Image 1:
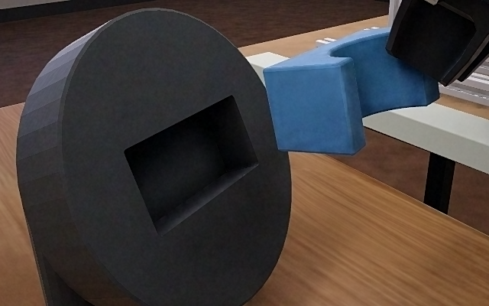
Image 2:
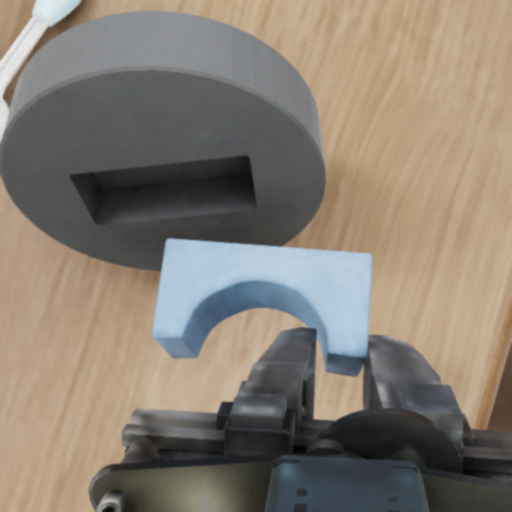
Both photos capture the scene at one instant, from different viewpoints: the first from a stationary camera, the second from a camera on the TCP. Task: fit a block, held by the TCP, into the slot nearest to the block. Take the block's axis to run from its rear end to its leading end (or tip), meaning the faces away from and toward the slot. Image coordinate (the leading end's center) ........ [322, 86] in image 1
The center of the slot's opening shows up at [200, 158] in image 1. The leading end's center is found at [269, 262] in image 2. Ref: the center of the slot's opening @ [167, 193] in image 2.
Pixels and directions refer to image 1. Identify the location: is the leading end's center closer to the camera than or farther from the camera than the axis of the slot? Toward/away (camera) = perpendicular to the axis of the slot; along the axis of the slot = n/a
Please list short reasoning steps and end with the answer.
Image 1: leading end at [322, 86], slot at [200, 158]
Image 2: leading end at [269, 262], slot at [167, 193]
Let g be the gap along the axis, d the offset away from image 1's camera, and s the offset downward in image 1
s ≈ -13.0 mm
In image 1 it looks 51.5 mm out along the axis: 0.72 g + 0.69 d + 0.03 s = 51.5
In image 2 it looks 33.4 mm across the axis (right is positive): 0.99 d + 0.13 s = 33.4
Solving: g = 38.1 mm, d = 35.4 mm
Answer: Farther
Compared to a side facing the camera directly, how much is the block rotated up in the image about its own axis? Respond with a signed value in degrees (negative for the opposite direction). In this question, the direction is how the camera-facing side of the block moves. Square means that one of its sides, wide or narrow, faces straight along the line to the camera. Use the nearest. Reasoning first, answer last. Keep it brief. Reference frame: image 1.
Across its leading end, its midline runs from [314, 48] to [329, 122]
Square to the camera, that would run from [320, 47] to [324, 124]
So it's rolled about 14° down in the image
Answer: -14
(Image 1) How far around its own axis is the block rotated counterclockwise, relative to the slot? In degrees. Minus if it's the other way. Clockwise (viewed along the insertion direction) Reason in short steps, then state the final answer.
Across its leading end, its midline runs from [314, 48] to [329, 122]
Matched to the slot, that would run from [313, 48] to [330, 122]
So it's rolled about 2° clockwise
Answer: -2
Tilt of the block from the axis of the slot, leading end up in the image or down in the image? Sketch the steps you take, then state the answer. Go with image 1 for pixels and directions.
Leading end at [322, 86]
30 mm back along its center line: [392, 81]
If it were straight, that would be at [395, 62]
The difference has a component of 17.2 px down in the image
At about 2.94 px/mm, that's 17.2 / 2.94 = 5.9 mm
Its rear end leans asin(5.9 / 30) = 11° that way, so its leading end points up in the image
Answer: Up
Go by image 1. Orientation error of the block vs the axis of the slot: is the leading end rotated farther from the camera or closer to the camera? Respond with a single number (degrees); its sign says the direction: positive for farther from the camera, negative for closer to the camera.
9
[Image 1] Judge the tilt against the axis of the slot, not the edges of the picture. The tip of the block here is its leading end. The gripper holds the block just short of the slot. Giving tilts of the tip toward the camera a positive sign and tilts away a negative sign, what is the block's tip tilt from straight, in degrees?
-9°
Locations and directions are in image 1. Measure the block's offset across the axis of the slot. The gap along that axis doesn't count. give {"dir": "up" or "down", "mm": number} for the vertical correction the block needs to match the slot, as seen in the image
{"dir": "down", "mm": 13.0}
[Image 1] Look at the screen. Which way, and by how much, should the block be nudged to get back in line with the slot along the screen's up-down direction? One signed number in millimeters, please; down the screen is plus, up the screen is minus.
+13.0 mm
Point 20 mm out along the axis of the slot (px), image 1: [240, 147]
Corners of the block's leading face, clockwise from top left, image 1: [258, 70], [360, 30], [372, 98], [277, 151]
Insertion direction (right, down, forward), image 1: [-0.75, 0.19, 0.63]
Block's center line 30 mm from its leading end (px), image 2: [257, 355]
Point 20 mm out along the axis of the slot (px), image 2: [164, 238]
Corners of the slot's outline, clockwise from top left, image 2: [65, 175], [248, 155], [260, 209], [97, 225]
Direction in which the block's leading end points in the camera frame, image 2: [0.13, -0.93, 0.36]
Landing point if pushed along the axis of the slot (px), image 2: [265, 170]
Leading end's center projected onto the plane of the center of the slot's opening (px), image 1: [246, 110]
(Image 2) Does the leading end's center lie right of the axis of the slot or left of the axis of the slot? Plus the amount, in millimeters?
Right, 35.0 mm
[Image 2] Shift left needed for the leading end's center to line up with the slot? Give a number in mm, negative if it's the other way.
35.0
